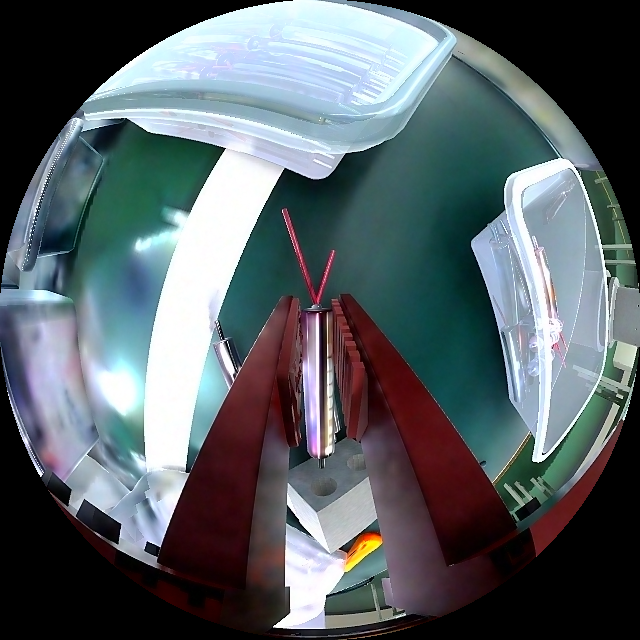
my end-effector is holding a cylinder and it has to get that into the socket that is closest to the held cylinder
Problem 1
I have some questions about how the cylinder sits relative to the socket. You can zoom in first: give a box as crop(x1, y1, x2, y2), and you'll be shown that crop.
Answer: crop(250, 400, 370, 520)
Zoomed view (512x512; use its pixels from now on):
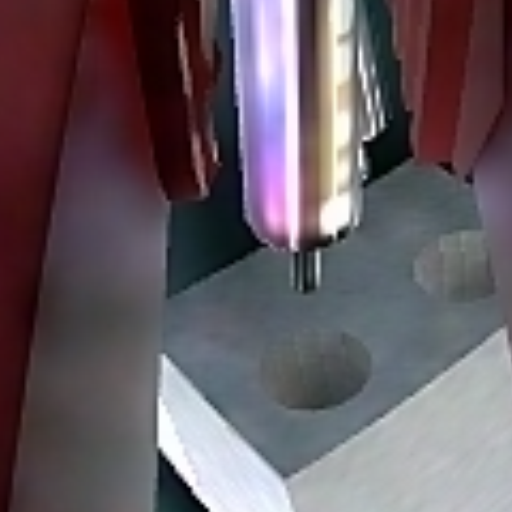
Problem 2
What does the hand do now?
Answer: Swing the cylinder's rear end 6 degrees left, pivoting on its leading end. Move the cylinder 0.0008 m left and 0.0024 m closer to the camera. Then slide it straight in.
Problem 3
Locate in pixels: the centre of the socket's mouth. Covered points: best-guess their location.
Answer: [315, 368]
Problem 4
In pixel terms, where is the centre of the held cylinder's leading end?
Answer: [305, 285]
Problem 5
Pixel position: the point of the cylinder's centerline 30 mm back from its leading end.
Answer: [296, 60]
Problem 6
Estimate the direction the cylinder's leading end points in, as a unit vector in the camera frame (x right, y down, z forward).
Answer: [0.03, 0.99, 0.14]
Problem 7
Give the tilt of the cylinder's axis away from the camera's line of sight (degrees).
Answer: 44 degrees
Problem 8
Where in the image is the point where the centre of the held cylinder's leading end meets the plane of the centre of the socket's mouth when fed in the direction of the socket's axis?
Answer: [319, 352]
